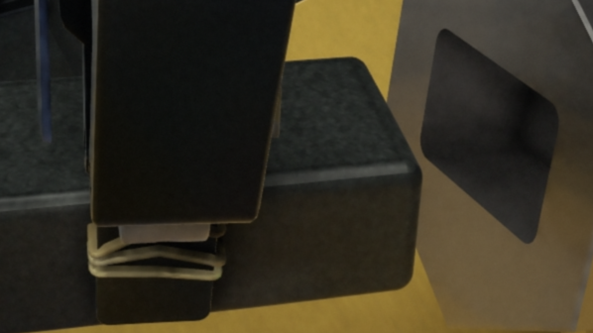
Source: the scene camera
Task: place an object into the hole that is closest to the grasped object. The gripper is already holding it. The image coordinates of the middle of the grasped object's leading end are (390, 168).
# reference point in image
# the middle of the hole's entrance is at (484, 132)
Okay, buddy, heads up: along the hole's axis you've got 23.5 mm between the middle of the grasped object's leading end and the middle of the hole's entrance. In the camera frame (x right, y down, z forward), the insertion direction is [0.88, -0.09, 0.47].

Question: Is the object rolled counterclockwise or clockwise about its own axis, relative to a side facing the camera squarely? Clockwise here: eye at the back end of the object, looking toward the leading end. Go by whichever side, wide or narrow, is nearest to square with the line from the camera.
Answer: Clockwise
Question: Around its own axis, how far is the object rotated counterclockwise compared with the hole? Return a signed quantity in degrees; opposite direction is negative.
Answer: -7
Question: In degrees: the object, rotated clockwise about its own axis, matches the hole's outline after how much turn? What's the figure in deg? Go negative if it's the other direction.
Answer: -7
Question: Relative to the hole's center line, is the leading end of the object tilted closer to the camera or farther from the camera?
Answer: Closer
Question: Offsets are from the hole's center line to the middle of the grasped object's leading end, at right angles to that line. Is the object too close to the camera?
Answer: No.
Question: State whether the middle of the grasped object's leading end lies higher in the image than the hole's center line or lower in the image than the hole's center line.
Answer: Lower
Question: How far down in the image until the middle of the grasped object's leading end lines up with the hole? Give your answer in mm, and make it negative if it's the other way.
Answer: -6.2
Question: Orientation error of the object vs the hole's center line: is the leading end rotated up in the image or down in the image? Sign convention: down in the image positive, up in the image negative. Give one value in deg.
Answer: -1
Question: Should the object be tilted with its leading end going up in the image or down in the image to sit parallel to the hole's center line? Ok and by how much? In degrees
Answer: 1° down
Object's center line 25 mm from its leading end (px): (277, 178)
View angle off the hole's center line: 57°
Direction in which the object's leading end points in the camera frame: [0.96, -0.10, 0.26]
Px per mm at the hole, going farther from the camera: 2.4
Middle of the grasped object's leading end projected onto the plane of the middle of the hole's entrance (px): (481, 160)
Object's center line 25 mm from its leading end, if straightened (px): (285, 176)
